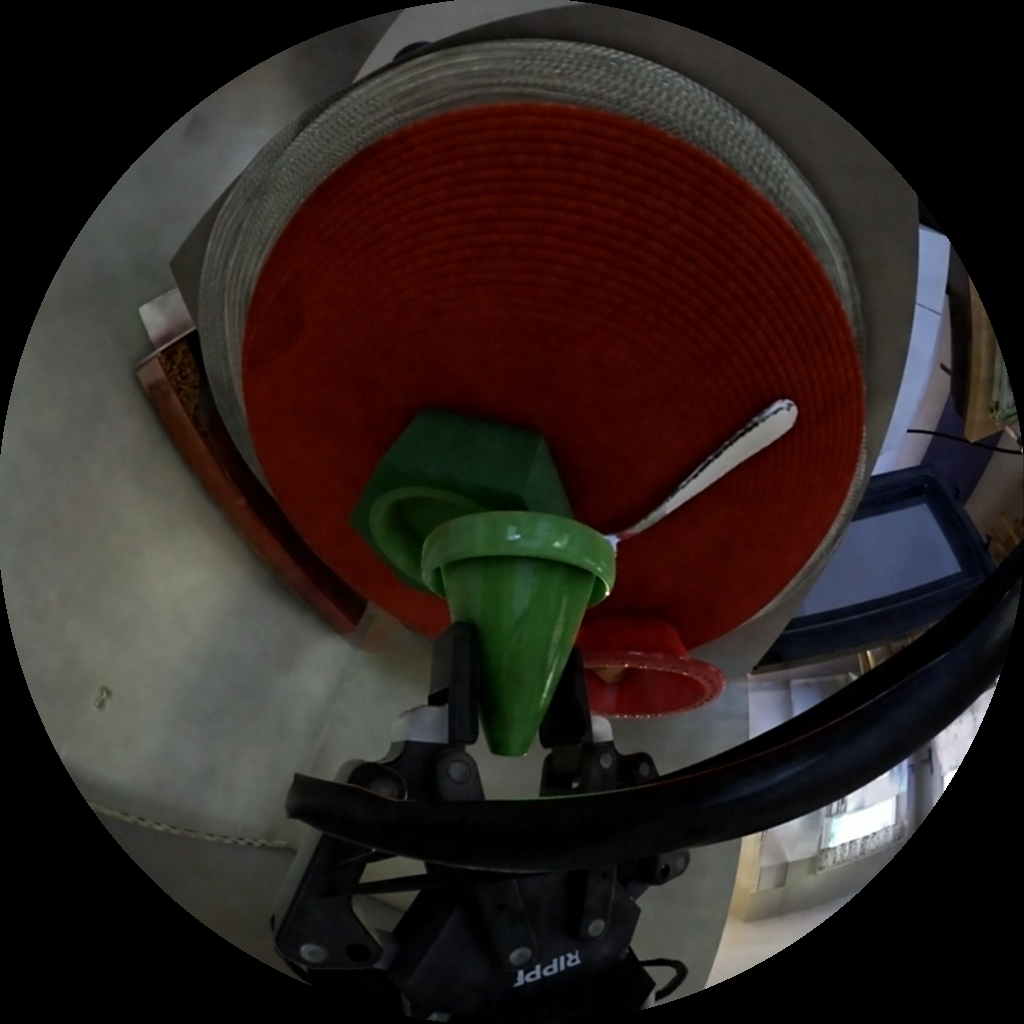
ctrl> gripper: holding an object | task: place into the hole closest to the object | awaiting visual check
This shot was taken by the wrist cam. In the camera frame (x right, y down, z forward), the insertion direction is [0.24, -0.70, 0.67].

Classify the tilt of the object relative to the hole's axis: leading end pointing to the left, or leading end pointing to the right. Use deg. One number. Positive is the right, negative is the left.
-13
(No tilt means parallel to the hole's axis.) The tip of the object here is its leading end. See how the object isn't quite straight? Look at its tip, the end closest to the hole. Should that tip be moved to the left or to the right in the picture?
Right
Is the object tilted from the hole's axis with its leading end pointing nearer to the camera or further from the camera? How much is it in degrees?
nearer, 9°
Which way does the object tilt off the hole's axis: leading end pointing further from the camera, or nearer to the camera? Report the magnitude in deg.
nearer, 9°
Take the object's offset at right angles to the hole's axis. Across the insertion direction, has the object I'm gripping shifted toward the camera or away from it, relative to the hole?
It has shifted toward the camera.
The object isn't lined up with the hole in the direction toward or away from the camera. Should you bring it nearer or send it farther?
Farther
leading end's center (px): (518, 558)
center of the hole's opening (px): (448, 553)
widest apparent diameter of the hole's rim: 156 px
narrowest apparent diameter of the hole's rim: 84 px
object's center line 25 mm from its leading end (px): (515, 624)
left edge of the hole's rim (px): (378, 525)
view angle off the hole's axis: 58°
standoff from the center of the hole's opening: 10.9 mm
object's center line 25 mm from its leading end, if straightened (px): (501, 617)
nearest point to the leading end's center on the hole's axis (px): (439, 572)
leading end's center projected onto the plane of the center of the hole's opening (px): (525, 536)
